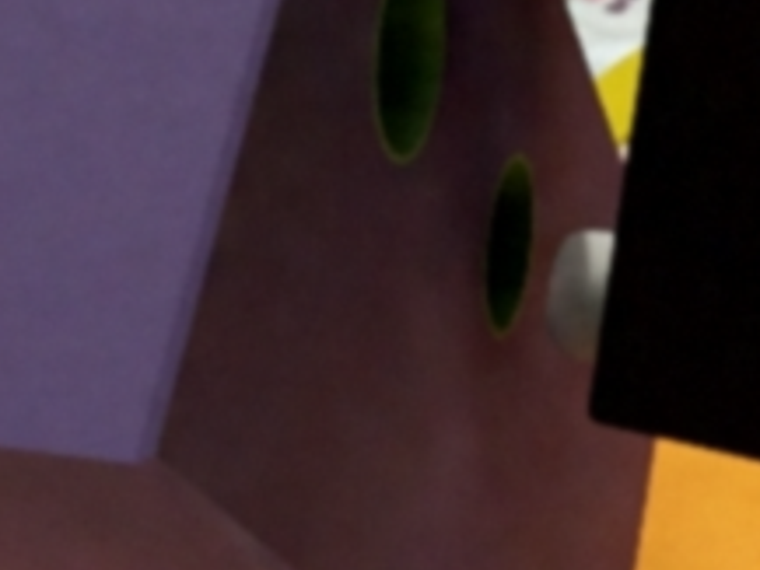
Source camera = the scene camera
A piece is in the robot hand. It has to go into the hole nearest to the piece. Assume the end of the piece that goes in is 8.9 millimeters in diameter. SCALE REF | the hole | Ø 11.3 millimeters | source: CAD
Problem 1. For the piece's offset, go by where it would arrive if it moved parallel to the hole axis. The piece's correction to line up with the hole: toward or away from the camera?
Toward
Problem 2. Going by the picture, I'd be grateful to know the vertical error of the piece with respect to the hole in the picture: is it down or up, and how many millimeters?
Down, 2.9 mm
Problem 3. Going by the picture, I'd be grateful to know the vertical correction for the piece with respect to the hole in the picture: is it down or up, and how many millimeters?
Up, 2.9 mm
